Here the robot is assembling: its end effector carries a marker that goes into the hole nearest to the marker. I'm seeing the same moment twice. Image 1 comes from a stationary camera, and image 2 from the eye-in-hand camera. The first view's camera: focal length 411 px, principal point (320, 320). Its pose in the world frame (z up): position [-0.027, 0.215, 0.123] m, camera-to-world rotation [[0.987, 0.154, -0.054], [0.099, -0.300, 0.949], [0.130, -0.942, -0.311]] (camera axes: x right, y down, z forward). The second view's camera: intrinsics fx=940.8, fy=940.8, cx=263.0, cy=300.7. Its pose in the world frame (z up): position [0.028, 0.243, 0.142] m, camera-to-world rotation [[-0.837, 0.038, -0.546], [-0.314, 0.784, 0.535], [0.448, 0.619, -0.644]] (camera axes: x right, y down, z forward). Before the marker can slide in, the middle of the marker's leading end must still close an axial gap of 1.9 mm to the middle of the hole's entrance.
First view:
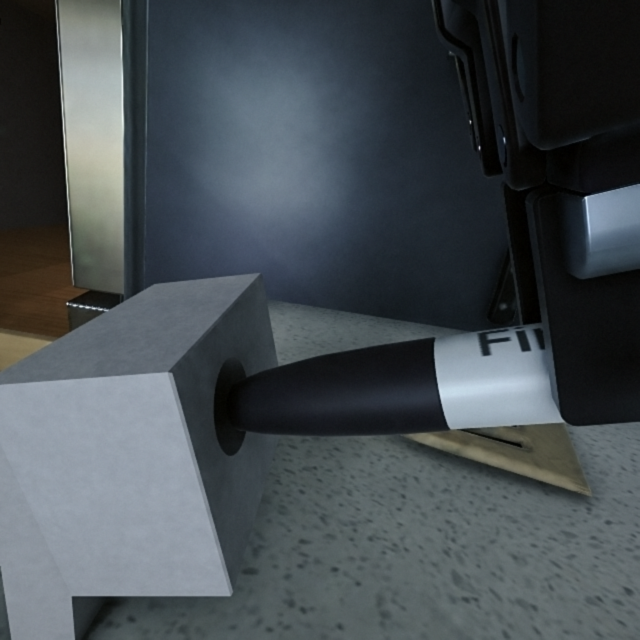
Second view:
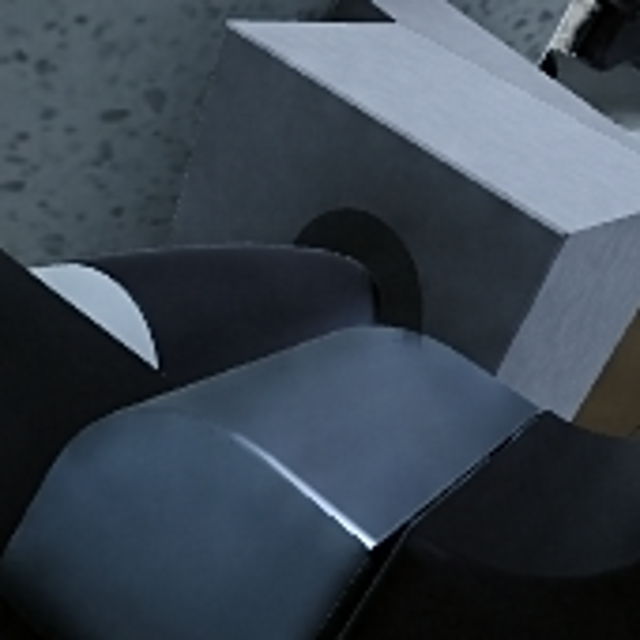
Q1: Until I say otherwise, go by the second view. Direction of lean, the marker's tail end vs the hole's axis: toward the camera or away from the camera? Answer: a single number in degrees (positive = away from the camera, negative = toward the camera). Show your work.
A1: Leading end at (338, 305)
30 mm back along its center line: (210, 342)
If it were straight, that would be at (165, 358)
The difference has a component of 41.0 px toward the camera
At about 5.69 px/mm, that's 41.0 / 5.69 = 7.2 mm
Its tail end leans asin(7.2 / 30) = 14° that way, so its leading end points away from the camera
Answer: -14
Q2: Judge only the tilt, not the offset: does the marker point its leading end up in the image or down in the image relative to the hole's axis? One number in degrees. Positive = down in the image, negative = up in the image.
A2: 0
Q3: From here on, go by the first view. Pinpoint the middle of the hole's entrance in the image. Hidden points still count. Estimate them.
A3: (233, 404)
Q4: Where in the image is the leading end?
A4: (240, 405)
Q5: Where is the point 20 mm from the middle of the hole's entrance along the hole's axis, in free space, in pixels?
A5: (308, 399)
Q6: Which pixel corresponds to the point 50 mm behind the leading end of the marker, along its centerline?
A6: (436, 382)
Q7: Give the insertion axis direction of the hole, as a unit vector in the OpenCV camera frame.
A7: [-0.99, 0.09, 0.13]
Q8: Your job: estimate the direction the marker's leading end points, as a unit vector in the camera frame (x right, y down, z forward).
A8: [-0.92, 0.17, 0.35]
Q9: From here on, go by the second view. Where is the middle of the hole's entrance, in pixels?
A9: (346, 305)
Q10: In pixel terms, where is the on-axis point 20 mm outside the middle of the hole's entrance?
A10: (241, 338)
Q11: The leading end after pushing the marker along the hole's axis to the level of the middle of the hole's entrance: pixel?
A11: (347, 303)
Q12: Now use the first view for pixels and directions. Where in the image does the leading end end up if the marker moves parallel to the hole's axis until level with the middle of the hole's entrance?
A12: (233, 405)
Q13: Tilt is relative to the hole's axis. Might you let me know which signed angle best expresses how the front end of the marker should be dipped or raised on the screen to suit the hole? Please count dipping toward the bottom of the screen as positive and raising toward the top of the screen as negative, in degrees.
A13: -3°
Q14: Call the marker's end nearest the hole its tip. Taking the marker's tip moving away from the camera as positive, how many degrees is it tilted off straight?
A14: 14°
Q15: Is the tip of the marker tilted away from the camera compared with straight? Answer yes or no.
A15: yes
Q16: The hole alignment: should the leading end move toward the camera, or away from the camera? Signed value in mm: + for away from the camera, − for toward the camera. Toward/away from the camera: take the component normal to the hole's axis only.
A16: 0.3
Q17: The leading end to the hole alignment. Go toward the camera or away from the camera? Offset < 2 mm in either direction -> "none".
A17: none
